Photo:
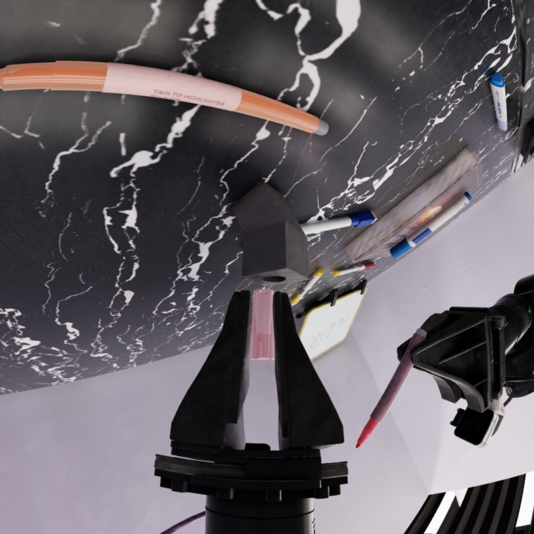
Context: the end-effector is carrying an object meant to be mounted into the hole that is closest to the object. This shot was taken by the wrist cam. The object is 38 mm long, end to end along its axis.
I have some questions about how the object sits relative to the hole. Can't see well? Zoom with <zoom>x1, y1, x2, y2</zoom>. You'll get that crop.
<zoom>220, 260, 330, 370</zoom>
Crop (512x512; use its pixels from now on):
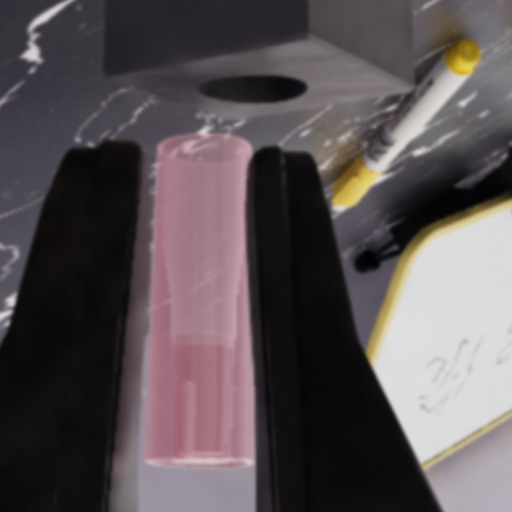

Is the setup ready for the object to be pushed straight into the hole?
No. Swing the object's back end 7° farther from the camera, pivoting on its leading end. Move the object 5.9 mm right and 1.5 mm closer to the camera. Then guide it straight in.

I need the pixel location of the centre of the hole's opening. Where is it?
(253, 89)

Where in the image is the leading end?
(206, 148)

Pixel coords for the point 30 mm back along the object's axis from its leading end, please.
(202, 392)

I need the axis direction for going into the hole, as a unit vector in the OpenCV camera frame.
[0.00, -0.95, 0.30]

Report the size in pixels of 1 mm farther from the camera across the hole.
2.1

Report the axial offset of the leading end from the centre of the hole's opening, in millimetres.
7.1 mm

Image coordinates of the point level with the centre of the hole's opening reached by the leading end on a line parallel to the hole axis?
(206, 92)

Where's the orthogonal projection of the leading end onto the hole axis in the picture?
(254, 146)

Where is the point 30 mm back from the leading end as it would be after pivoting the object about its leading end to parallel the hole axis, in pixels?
(205, 394)
